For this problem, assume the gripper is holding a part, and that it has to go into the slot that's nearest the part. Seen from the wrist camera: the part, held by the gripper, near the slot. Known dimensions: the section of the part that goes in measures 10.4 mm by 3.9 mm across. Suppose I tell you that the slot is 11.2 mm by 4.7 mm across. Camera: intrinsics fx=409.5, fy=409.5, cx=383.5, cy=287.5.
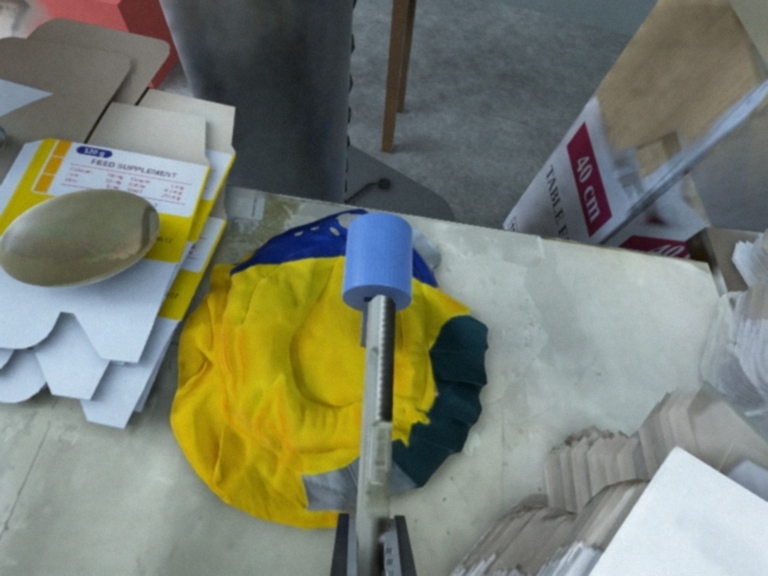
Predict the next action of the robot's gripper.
Tilt the part's rear end 3° to the near side, pivoting on its leading end. Roll it 15° counterclockwise, as seen from its rear end. Shift the part 2 mm left and 8 mm to the far side. Then push it straight in.
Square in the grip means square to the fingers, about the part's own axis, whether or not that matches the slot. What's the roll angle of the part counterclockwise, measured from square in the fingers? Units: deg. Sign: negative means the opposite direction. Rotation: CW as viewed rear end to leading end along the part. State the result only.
-16
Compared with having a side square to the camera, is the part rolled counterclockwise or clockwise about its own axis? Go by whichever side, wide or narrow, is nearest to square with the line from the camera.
clockwise
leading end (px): [382, 297]
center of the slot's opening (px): [376, 300]
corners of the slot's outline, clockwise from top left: [364, 296], [390, 299], [389, 303], [363, 301]
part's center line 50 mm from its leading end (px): [376, 426]
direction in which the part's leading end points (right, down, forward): [0.04, -0.92, 0.40]
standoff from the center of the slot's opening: 2 mm
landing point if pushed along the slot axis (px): [382, 292]
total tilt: 3°
